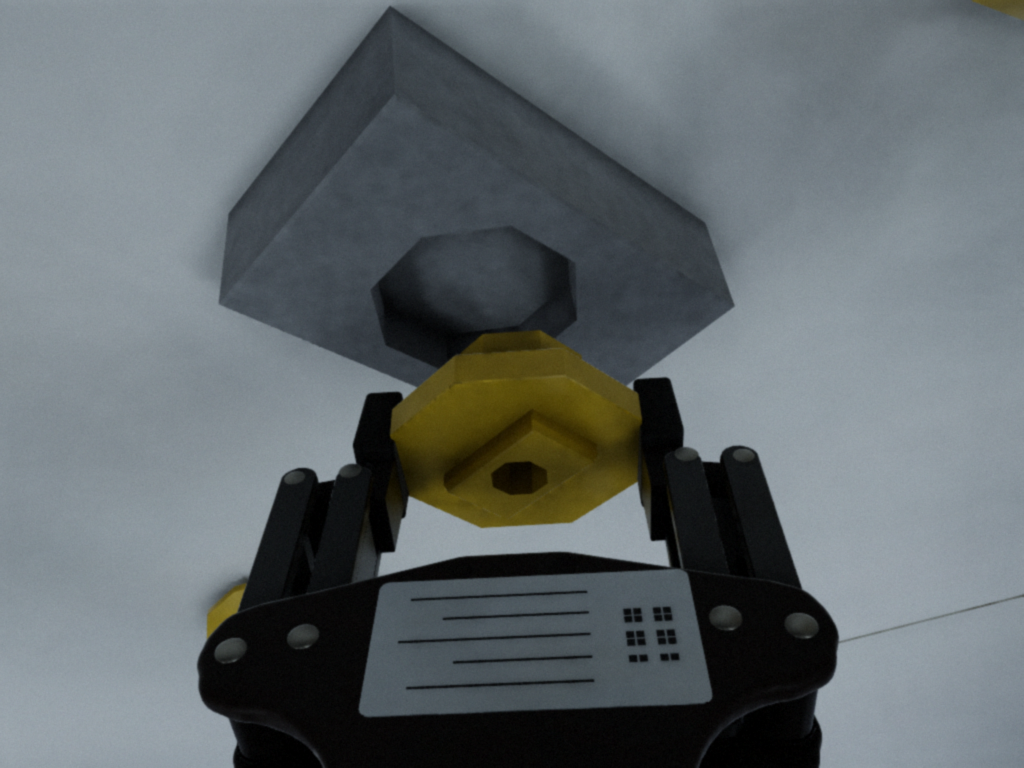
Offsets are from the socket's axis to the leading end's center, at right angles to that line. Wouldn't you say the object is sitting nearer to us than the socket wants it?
Yes
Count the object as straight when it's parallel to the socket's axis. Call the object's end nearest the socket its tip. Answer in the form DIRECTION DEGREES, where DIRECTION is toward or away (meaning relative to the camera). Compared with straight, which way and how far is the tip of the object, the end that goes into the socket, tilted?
away 3
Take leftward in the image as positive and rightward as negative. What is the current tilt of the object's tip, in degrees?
-5°
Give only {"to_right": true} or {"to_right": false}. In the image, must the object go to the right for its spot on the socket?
{"to_right": false}
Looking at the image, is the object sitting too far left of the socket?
No
